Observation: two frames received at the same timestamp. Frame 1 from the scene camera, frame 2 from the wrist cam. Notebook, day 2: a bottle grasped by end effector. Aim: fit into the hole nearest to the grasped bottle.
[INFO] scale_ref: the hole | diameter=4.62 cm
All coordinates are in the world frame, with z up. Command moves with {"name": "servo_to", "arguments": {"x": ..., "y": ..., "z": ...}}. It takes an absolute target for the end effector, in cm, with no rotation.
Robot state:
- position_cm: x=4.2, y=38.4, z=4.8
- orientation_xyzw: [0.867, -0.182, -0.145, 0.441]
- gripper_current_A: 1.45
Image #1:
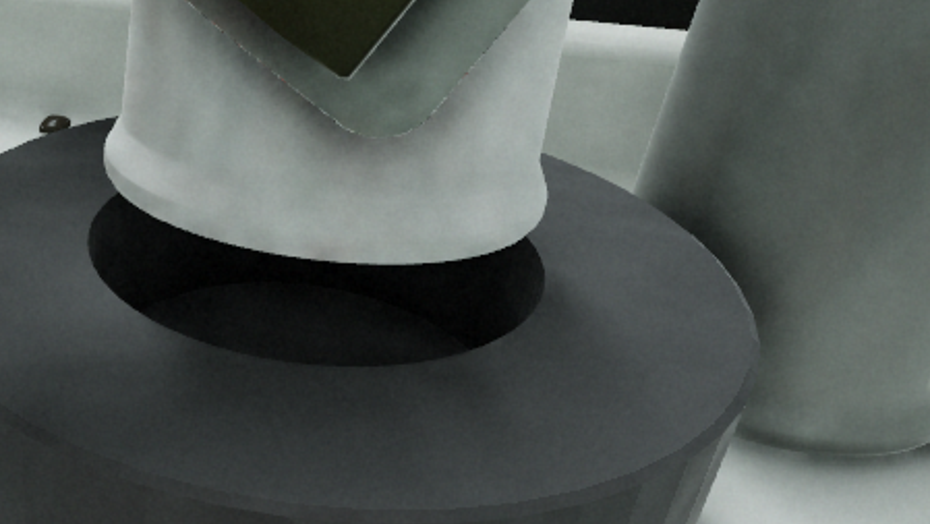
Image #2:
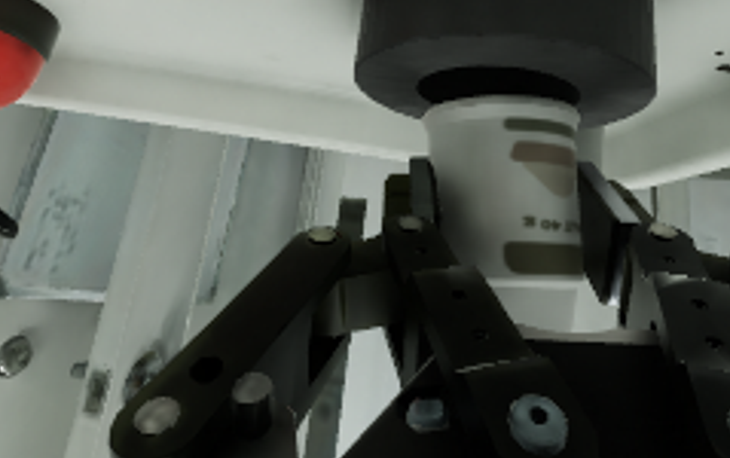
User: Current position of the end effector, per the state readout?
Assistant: x=4.2, y=38.4, z=4.8
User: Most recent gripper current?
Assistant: 1.45 A
